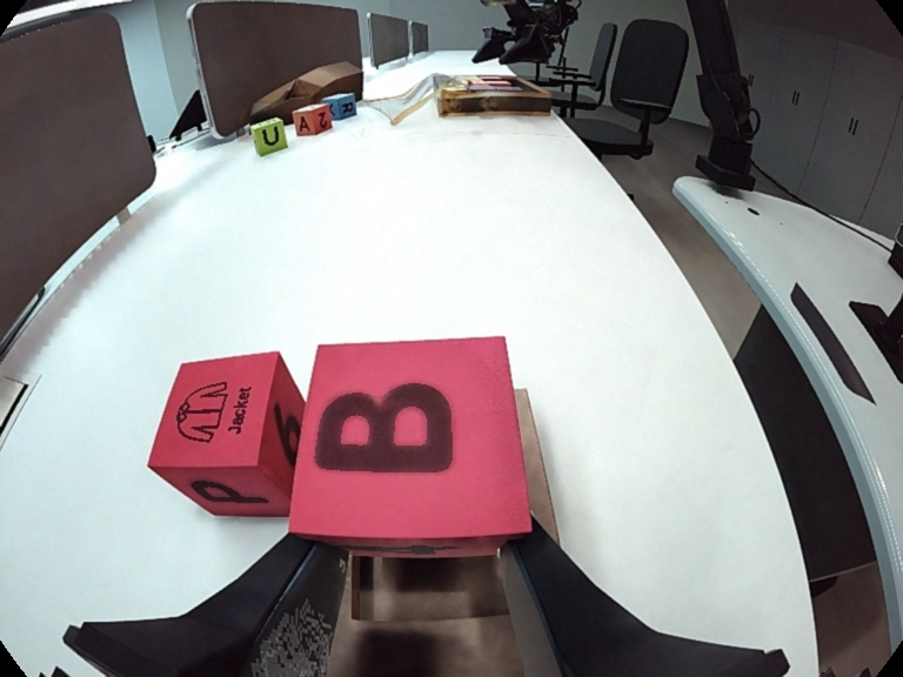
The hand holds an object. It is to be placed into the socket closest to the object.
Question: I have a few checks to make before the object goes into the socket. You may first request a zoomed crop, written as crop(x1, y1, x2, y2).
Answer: crop(230, 247, 660, 677)
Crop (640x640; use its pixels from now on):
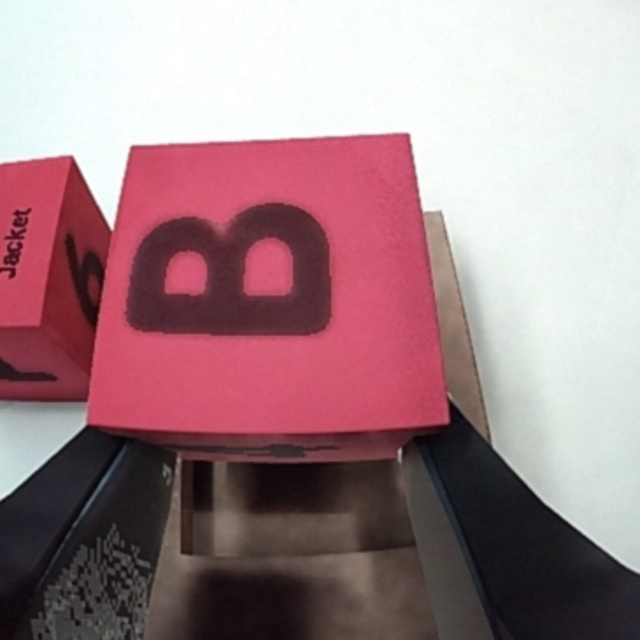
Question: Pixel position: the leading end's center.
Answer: [291, 356]
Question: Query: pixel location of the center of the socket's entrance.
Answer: [303, 437]
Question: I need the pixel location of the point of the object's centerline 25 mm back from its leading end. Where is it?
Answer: [279, 321]
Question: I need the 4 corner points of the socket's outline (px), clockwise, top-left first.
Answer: [187, 334], [410, 320], [443, 542], [180, 555]
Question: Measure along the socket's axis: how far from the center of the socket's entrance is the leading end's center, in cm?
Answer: Can't tell exactly from nearly end-on: about 0.2 to 1.6 cm. A look from the side would help.
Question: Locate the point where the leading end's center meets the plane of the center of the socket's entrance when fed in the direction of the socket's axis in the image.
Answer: [293, 364]
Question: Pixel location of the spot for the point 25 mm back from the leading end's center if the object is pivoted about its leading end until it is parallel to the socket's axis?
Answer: [280, 309]
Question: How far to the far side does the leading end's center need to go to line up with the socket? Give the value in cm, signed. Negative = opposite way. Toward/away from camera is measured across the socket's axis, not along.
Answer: -1.8
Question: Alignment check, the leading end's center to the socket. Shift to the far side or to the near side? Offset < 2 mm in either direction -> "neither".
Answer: Near side
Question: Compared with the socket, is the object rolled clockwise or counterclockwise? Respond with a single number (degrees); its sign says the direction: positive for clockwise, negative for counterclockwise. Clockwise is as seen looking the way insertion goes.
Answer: +2
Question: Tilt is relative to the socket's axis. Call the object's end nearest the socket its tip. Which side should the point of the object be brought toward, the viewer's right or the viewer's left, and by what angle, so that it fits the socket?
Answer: The viewer's left, 2°
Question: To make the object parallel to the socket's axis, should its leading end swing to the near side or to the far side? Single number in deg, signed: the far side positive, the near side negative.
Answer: -6
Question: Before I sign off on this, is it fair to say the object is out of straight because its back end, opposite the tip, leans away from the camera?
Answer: No
